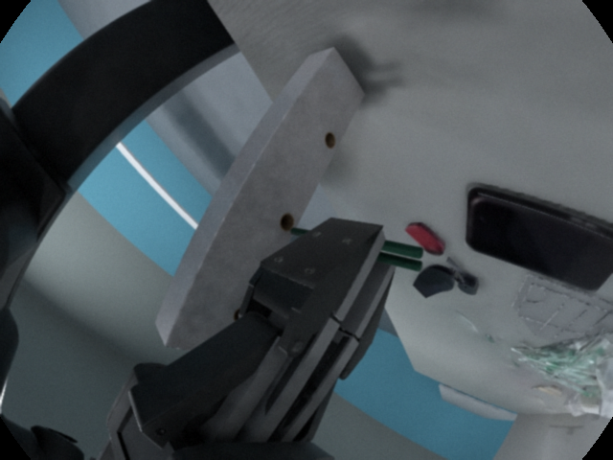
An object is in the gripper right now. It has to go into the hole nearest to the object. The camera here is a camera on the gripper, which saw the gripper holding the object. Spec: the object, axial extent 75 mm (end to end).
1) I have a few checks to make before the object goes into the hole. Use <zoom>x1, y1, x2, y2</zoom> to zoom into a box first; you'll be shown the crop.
<zoom>220, 170, 320, 270</zoom>
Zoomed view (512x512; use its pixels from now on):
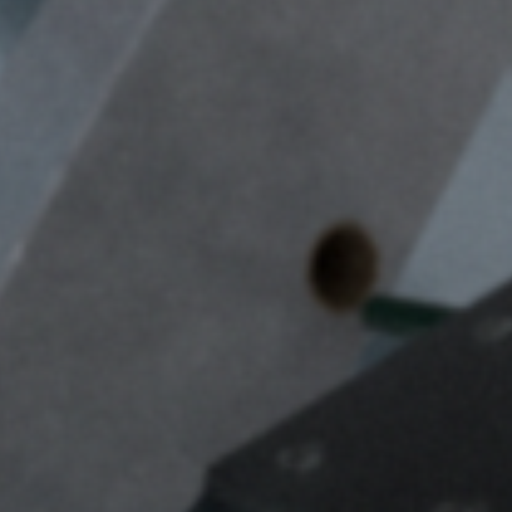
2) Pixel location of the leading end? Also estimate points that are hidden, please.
[371, 312]
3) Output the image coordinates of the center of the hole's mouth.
[343, 267]
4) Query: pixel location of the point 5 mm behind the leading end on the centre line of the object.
[402, 319]
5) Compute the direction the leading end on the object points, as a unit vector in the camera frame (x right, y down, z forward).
[-0.70, -0.15, 0.70]
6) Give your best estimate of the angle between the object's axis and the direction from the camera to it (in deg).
42
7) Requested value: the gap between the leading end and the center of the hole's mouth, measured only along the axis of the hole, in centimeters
0.57
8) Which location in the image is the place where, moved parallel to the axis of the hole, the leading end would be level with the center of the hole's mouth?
[338, 301]
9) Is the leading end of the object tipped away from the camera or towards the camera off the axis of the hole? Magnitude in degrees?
1 deg away
